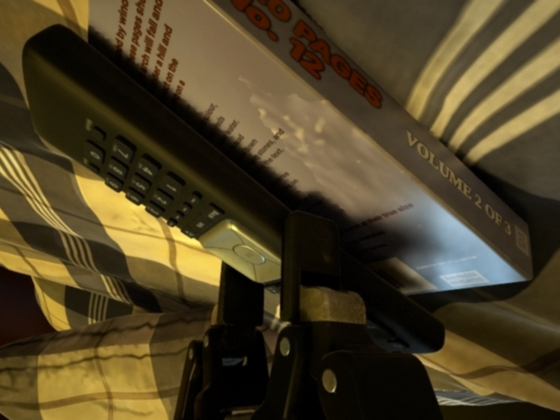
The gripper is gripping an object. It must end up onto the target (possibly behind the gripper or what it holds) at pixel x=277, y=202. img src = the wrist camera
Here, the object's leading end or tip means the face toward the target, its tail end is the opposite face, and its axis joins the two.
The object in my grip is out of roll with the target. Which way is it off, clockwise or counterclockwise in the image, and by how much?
Clockwise, by 2°.

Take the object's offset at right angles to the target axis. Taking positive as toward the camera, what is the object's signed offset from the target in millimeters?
-7 mm

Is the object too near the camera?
No

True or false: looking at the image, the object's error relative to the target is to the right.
False

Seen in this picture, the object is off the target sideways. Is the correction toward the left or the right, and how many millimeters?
Toward the right, 1 mm

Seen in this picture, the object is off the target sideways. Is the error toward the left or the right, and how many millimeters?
Toward the left, 1 mm

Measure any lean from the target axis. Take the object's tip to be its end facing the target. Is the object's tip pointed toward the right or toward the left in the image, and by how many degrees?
Toward the right, 2°

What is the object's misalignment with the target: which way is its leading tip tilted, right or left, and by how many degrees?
Right, 2 degrees

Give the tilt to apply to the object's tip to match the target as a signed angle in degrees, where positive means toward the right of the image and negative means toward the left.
-2°
